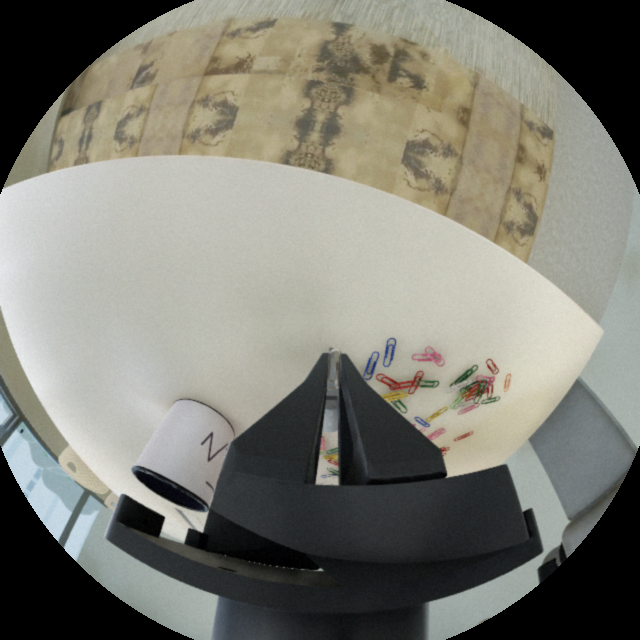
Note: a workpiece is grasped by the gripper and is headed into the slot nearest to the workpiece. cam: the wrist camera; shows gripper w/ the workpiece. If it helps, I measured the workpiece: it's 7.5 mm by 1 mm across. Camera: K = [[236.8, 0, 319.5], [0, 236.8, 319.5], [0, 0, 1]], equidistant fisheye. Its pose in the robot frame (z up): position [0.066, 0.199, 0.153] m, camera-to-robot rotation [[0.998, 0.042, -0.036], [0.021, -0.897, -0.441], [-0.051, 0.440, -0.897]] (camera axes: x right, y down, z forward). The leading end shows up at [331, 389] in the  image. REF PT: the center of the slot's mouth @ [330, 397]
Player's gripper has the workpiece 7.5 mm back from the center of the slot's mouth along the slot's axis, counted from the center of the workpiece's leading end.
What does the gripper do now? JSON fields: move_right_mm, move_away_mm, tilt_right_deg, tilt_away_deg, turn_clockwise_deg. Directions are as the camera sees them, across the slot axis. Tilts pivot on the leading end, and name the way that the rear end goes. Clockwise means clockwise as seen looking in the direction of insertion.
{"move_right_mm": -0.2, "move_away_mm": 0.8, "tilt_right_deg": -1, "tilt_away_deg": 0, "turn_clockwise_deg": 15}
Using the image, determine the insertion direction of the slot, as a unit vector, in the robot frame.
[0.00, -1.00, 0.00]
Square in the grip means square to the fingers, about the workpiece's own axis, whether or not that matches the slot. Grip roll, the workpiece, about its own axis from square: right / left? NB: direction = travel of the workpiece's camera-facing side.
right
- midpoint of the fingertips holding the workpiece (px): [333, 362]
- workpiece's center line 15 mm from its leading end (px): [333, 368]
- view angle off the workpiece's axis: 47°
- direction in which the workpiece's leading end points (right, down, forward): [-0.03, 0.89, 0.45]
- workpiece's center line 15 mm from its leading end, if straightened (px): [332, 368]
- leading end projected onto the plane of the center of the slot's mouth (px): [330, 398]
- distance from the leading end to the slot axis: 0.8 mm
